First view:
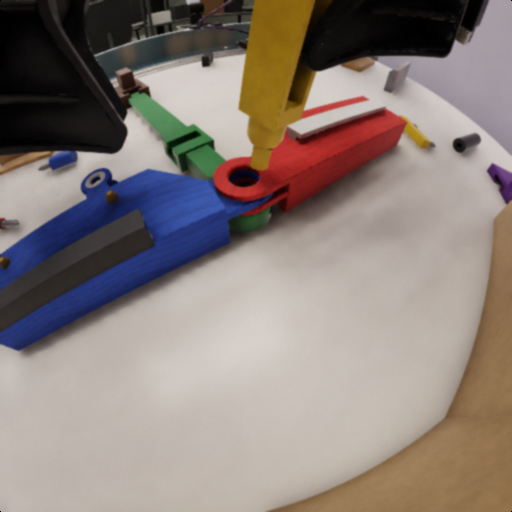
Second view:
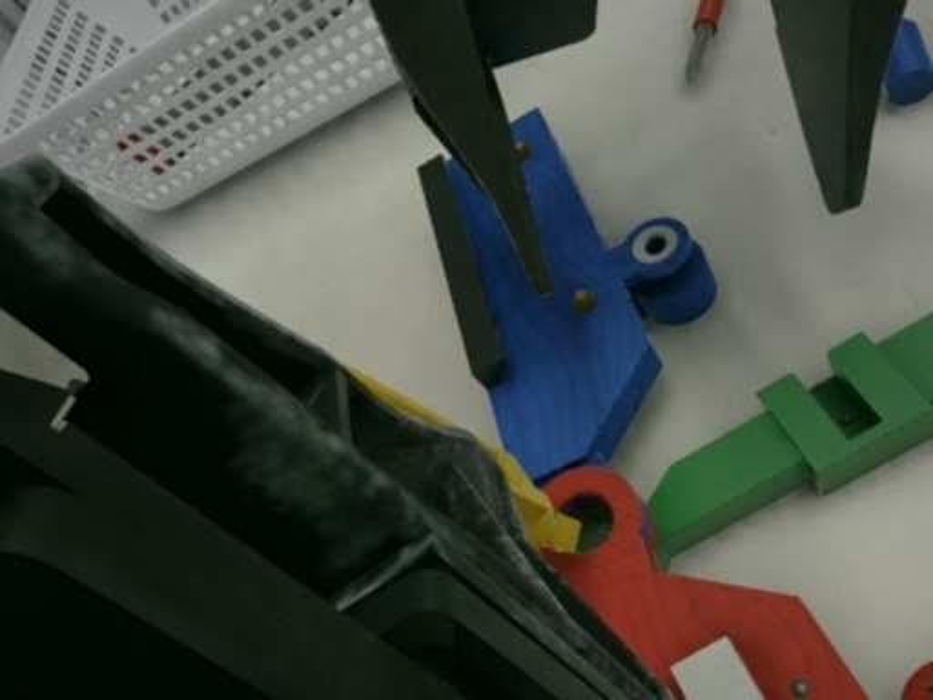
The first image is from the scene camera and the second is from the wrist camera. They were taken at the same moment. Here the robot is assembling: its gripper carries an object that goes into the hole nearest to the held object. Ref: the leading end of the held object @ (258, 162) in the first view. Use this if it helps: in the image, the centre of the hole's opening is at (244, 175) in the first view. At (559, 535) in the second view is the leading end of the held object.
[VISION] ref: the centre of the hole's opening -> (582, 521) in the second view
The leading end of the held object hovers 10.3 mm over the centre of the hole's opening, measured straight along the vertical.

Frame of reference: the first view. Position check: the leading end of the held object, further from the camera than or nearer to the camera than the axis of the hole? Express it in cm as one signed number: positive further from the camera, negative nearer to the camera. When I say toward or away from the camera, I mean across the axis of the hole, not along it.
-0.1
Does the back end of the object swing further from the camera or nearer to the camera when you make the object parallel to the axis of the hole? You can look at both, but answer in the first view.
further
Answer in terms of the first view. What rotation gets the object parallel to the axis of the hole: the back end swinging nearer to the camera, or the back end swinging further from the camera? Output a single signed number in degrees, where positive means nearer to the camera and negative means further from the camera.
-4.2
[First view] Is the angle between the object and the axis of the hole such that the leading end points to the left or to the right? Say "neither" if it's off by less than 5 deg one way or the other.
left
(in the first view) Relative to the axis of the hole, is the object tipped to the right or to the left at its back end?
right
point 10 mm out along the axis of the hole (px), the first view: (243, 161)
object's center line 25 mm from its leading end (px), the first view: (267, 125)
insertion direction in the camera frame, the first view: [-0.02, 0.51, 0.86]
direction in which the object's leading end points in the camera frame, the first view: [-0.15, 0.44, 0.89]
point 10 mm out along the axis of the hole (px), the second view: (569, 509)
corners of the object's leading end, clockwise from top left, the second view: (542, 518), (583, 527), (576, 554), (536, 544)
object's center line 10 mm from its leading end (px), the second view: (541, 528)
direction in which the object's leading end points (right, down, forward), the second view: [0.56, 0.38, 0.73]
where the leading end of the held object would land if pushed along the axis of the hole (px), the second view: (572, 547)
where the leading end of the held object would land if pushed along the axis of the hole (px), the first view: (258, 176)
